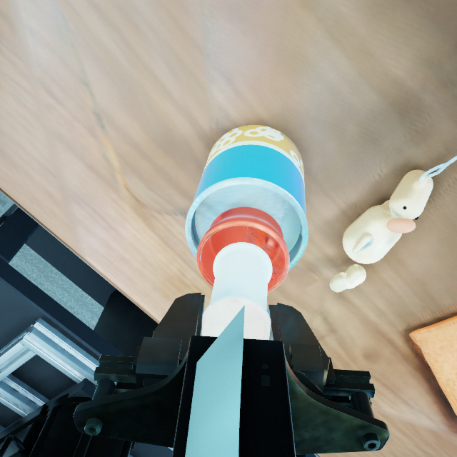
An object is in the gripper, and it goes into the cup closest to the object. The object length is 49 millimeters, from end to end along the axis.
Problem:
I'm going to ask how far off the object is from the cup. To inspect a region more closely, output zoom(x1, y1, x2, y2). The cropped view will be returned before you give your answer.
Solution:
zoom(150, 190, 320, 360)
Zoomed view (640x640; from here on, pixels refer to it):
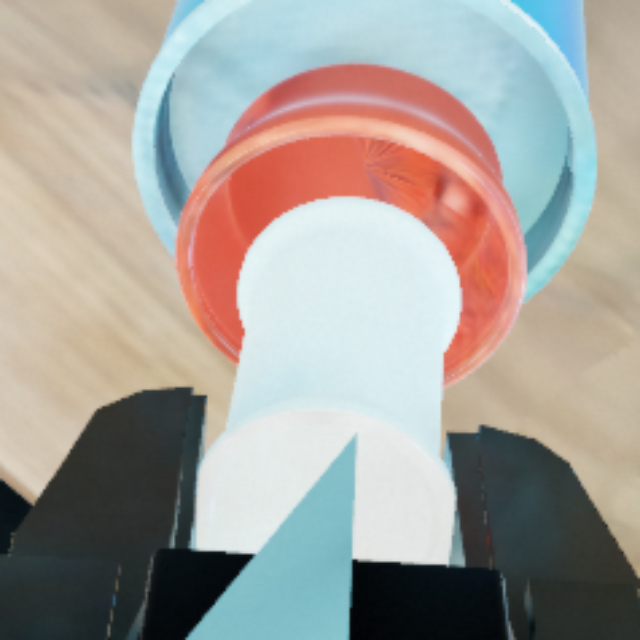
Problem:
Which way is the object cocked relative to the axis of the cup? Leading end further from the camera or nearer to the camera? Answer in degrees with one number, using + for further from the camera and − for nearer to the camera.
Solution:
+7
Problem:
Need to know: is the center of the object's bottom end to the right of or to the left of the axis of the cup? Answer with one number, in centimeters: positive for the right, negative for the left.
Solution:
+0.05
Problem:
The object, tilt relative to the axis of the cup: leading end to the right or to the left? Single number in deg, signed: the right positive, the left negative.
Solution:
-1
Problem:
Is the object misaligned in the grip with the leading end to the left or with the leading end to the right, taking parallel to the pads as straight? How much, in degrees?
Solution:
3° right
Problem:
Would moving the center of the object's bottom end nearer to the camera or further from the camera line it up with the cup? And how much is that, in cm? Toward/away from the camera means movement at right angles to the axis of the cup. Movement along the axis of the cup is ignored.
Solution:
0.02 cm further
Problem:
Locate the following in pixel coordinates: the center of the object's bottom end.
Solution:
(349, 293)
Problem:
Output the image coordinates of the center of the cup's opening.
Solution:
(348, 273)
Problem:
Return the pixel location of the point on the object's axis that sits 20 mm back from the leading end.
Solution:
(340, 376)
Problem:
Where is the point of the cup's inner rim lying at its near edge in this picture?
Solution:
(367, 138)
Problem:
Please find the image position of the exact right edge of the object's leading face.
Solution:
(459, 308)
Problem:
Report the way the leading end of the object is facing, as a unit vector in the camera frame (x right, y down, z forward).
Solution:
[0.08, -0.43, 0.90]
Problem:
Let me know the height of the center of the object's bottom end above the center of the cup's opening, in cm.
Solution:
0.49
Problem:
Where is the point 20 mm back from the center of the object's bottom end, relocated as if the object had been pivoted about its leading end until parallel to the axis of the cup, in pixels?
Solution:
(336, 391)
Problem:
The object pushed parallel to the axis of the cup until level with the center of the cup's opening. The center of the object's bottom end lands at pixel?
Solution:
(352, 272)
